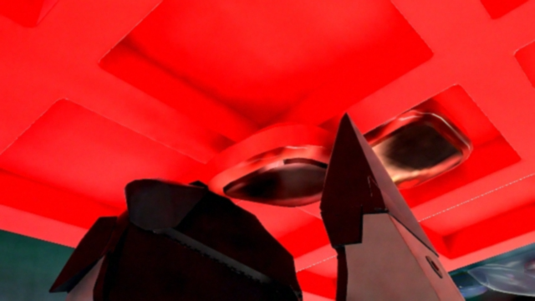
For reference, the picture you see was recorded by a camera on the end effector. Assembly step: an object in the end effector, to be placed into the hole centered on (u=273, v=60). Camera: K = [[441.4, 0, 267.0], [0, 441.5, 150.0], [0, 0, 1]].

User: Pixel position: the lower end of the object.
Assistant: (289, 153)

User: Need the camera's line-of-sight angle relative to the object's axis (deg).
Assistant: 67.7°

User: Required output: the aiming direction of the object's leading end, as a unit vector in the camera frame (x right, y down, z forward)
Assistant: [-0.14, -0.91, 0.39]

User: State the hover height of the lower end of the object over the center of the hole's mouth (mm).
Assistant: 6.1 mm

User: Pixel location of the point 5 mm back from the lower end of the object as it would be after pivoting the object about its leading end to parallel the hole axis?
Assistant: (291, 169)

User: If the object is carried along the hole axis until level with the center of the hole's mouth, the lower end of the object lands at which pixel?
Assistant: (285, 134)

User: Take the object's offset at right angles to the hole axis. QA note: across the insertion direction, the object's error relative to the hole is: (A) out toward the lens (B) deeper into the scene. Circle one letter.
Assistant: B

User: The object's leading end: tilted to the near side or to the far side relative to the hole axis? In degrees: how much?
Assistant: near side, 13.3°

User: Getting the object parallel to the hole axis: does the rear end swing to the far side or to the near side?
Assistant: near side

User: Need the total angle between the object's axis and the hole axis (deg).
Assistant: 13.3°
